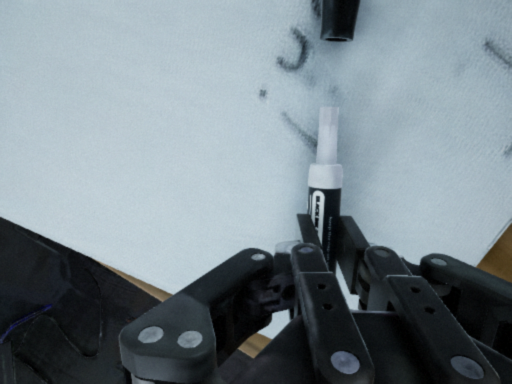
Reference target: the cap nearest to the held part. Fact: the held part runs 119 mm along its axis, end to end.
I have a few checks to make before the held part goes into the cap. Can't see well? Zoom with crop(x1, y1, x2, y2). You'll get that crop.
crop(220, 10, 420, 210)
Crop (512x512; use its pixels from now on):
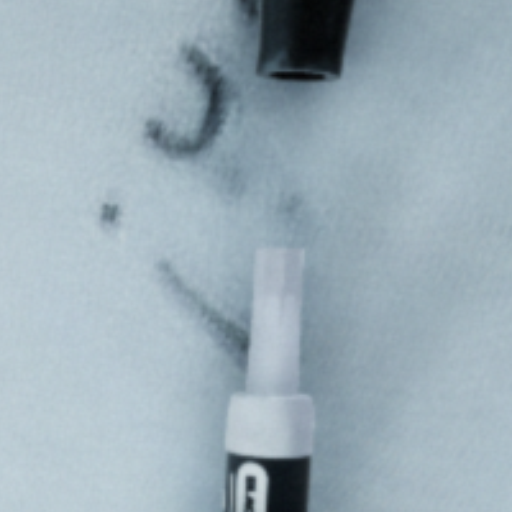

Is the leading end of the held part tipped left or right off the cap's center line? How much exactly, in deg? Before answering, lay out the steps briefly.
Leading end at [280, 249]
30 mm back along its center line: [270, 408]
If it were straight, that would be at [259, 404]
The difference has a component of 11.5 px right
At about 5.19 px/mm, that's 11.5 / 5.19 = 2.2 mm
Its back end leans asin(2.2 / 30) = 4° that way, so its leading end points left
Answer: left, 4 deg

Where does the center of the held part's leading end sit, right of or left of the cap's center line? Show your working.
Leading end at [280, 249], cap at [297, 76]
Gap along the axis ≈ 30.3 mm
Pushed straight in, it lands at [303, 74]
Its miss has a component of 5.4 px right
Scale that way ≈ 5.7 px/mm
Offset = 5.4 / 5.7 = 0.9 mm
Answer: right

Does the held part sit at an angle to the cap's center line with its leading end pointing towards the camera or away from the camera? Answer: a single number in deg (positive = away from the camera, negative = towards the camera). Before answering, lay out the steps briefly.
If it were straight, the held part would be seen about 92° from end-on
It's seen about 86° from end-on
Its back end leans 92 - 86 = 6° towards the camera, so its leading end points away from the camera
Answer: 6

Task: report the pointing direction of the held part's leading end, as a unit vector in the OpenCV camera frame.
[0.02, -0.98, -0.18]
